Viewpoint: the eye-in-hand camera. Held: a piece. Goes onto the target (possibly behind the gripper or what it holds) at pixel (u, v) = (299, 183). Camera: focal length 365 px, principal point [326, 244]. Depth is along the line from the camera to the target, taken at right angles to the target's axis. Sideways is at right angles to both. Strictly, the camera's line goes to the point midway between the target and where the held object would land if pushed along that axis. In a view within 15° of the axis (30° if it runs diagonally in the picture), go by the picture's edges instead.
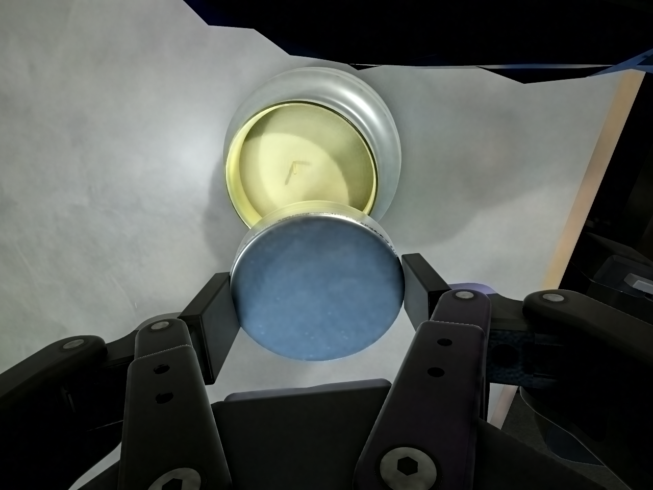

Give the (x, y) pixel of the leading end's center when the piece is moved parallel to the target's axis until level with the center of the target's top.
[320, 264]
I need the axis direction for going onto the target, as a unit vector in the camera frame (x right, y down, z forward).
[0.12, -0.42, 0.90]
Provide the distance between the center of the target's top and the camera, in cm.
14.1 cm
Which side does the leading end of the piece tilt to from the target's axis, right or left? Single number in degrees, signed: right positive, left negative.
-8.6
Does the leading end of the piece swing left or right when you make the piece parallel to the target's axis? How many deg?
Right, 8.6°
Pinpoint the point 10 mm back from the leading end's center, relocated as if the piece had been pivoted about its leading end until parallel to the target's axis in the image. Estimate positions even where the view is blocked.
[313, 291]
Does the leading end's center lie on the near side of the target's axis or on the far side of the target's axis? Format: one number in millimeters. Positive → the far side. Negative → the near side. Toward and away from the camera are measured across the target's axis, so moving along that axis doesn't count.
29
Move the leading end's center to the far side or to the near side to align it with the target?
Near side
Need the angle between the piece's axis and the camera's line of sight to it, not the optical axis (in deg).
31.4°
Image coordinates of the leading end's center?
[316, 277]
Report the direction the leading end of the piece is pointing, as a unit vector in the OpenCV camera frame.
[-0.04, -0.44, 0.90]
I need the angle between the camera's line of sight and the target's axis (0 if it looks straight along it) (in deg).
19.0°
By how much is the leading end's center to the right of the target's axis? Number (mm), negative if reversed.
20
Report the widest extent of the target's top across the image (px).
159 px
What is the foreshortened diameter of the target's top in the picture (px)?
148 px
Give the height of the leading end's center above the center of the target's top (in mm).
11 mm
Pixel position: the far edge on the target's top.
[275, 248]
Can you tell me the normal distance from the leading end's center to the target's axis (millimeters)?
35 mm
